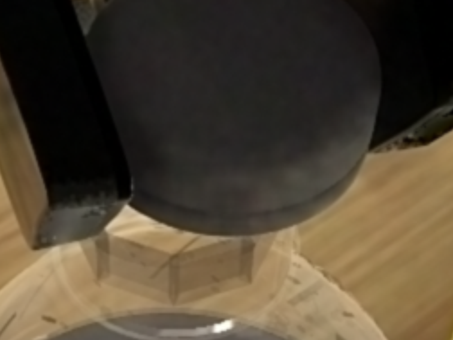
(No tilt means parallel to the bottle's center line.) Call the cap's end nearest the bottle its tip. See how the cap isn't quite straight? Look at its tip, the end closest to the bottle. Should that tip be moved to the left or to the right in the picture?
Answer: Right
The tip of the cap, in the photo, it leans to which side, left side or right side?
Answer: left
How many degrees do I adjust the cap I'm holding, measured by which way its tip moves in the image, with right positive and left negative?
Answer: 2.6°
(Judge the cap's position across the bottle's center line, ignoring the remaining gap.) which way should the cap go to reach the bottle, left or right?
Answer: left
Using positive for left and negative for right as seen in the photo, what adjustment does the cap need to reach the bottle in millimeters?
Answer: +4.2 mm
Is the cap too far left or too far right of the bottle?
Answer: right
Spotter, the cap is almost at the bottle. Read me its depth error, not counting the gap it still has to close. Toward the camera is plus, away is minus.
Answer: +2.0 mm
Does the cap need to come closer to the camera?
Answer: No.
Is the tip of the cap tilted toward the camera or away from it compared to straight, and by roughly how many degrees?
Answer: Away from the camera, 5.9°
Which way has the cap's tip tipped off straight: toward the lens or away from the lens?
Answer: Away from the lens, by 5.9°.
